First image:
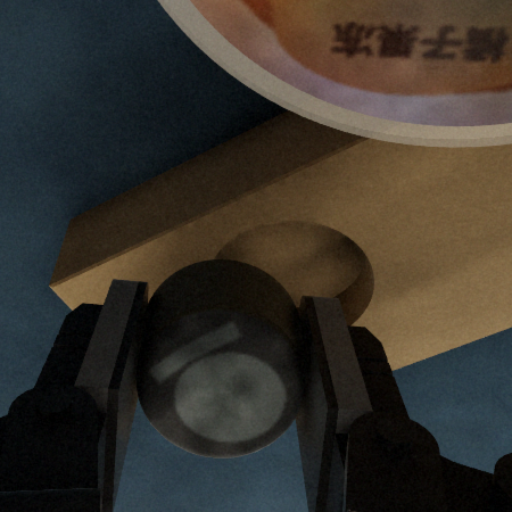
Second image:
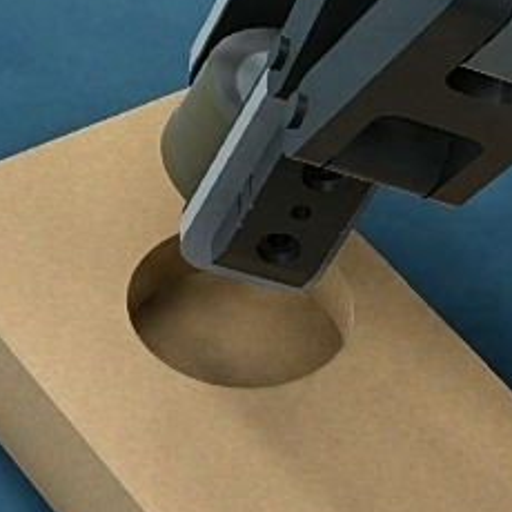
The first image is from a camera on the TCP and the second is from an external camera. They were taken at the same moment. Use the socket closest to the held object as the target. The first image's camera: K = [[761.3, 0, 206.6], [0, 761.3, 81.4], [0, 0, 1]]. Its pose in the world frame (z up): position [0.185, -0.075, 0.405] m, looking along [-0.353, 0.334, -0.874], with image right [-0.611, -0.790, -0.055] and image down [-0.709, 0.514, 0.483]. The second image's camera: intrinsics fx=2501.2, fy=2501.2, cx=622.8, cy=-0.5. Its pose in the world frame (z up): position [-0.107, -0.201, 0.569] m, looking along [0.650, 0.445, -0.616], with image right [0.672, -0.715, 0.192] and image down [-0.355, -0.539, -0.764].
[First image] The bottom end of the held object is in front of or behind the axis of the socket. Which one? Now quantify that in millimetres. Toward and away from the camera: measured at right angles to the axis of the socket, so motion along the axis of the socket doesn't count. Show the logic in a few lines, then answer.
The first image: leading end at (221, 332), socket at (290, 285)
The second image: leading end at (253, 172), socket at (241, 302)
Let g be the gap along the axis, d the offset away from the first image's camera, and s the offset to the right in the first image
s ≈ -13.9 mm
In the first image it looks 8.4 mm out along the axis: 0.69 g + 0.72 d + 0.04 s = 8.4
In the second image it looks -0.9 mm across the axis (right is positive): -0.98 d + 0.18 s = -0.9
Solving: g = 14.7 mm, d = -1.6 mm
Final answer: In front, 1.6 mm
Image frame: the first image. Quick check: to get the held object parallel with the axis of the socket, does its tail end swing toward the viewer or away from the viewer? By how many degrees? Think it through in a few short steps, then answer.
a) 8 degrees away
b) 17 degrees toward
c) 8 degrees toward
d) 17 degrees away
If it were straight, the held object would be seen about 47° from end-on
It's seen about 30° from end-on
Its tail end leans 47 - 30 = 17° toward the viewer, so its leading end points away from the viewer
Final answer: d
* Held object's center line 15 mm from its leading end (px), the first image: (219, 377)
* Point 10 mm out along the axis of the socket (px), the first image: (292, 321)
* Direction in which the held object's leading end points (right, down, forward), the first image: [0.04, -0.21, 0.98]
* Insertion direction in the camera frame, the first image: [0.06, -0.48, 0.87]
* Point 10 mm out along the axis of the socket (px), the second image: (247, 257)
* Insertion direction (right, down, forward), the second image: [-0.19, 0.76, 0.62]
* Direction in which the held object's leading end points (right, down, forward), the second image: [-0.47, 0.71, 0.53]
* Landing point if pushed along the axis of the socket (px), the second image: (244, 238)
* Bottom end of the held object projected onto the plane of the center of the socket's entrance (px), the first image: (224, 279)
